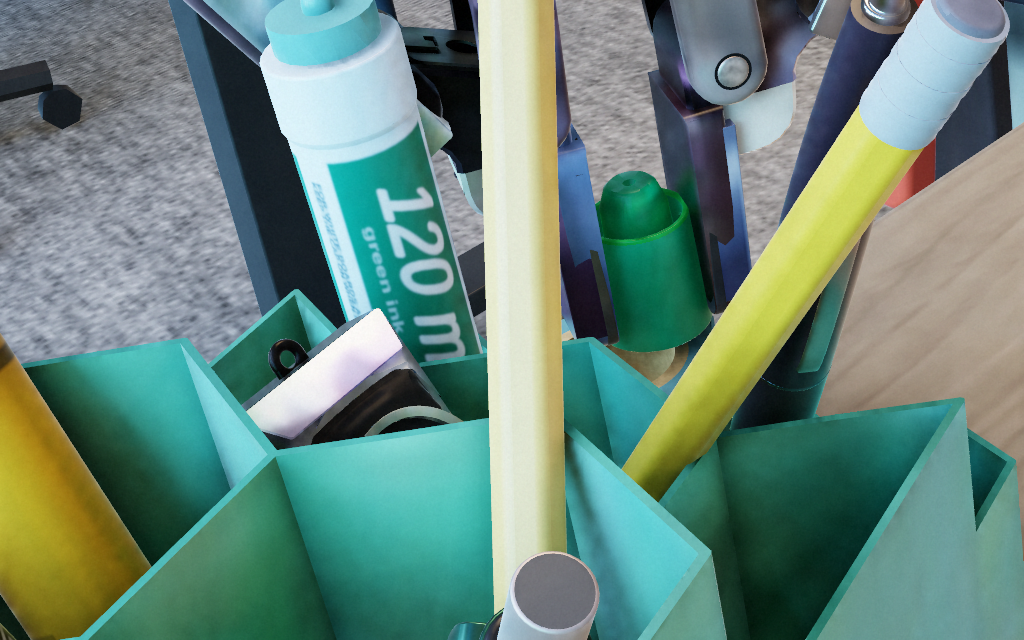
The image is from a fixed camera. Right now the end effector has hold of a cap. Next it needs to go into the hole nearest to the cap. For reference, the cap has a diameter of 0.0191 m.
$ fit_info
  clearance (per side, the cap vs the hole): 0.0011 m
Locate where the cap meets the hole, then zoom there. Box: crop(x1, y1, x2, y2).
crop(550, 50, 950, 450)
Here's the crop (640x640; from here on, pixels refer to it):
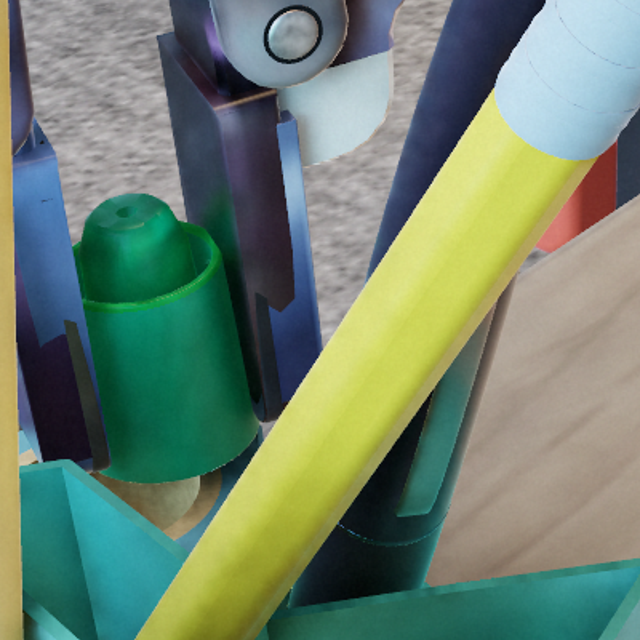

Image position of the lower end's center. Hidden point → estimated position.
[169, 432]

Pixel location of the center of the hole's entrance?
[98, 494]

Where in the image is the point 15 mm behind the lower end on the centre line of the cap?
[146, 311]

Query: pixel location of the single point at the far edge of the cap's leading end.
[159, 385]

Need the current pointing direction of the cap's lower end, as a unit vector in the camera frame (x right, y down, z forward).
[0.20, 0.82, 0.53]

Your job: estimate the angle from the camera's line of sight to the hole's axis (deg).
57

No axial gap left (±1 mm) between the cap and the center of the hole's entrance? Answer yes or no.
No

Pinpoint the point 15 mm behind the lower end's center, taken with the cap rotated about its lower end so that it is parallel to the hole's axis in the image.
[146, 310]

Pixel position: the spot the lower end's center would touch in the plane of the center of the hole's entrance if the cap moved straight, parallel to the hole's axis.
[174, 455]

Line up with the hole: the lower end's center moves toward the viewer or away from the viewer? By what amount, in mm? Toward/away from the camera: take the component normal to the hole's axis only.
4.4 mm toward

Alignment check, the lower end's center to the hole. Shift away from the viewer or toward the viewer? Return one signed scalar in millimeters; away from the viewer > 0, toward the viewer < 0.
-4.4

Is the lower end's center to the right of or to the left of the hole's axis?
Right

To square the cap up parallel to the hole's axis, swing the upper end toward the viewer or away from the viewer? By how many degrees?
0°
